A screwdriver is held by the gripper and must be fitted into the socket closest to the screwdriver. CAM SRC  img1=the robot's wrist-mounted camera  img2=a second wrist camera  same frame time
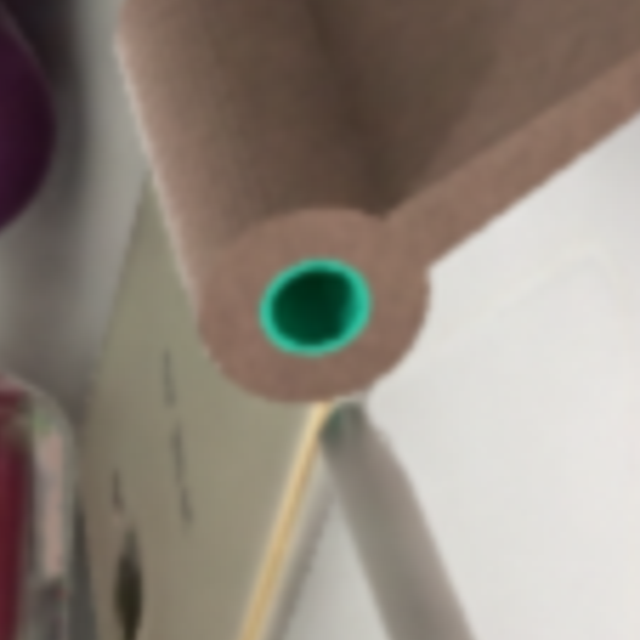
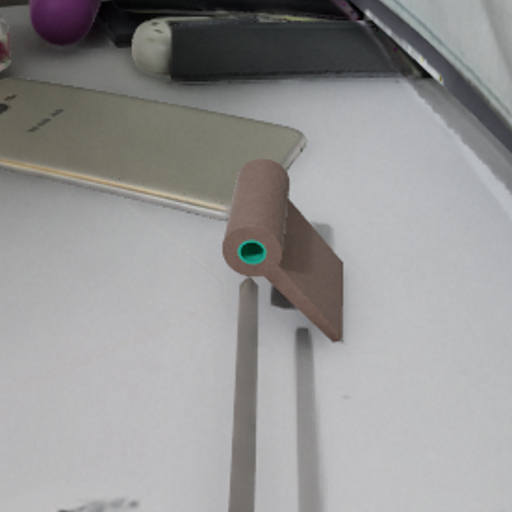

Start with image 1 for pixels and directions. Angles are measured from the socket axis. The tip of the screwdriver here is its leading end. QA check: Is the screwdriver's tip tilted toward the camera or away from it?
The tip is tilted 4.4° away from the camera.
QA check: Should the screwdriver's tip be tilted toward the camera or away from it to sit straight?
The tip should be tilted 4.4° toward the camera.
